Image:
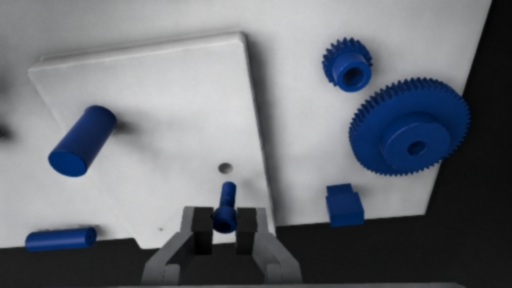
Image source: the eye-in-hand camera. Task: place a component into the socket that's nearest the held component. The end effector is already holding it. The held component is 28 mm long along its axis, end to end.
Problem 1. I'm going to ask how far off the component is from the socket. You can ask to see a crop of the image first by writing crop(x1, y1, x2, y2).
crop(190, 140, 290, 240)
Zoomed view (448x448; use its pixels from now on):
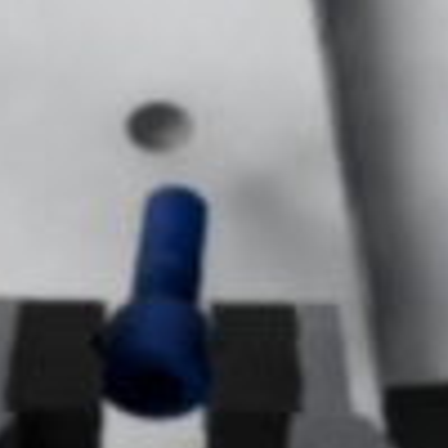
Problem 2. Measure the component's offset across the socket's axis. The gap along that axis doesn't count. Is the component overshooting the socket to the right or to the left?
right
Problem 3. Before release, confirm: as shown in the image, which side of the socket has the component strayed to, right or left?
Right
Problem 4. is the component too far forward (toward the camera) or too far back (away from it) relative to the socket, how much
too far back, 3 mm
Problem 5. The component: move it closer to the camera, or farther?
Closer
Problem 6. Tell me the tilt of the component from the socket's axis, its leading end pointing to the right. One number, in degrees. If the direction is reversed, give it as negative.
1
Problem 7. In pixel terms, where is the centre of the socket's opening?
[161, 129]
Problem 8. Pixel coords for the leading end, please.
[176, 206]
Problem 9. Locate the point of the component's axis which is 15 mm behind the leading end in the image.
[165, 295]
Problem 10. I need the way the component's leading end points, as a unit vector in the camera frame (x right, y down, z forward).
[0.02, -0.60, 0.80]
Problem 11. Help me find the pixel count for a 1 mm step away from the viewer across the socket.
5.5
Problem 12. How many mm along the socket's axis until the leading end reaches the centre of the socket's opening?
11 mm
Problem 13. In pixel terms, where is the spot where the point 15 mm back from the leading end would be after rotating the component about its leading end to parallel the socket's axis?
[167, 297]
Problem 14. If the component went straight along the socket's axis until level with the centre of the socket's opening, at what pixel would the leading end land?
[183, 145]
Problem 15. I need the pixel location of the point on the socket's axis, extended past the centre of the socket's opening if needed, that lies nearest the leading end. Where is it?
[153, 190]
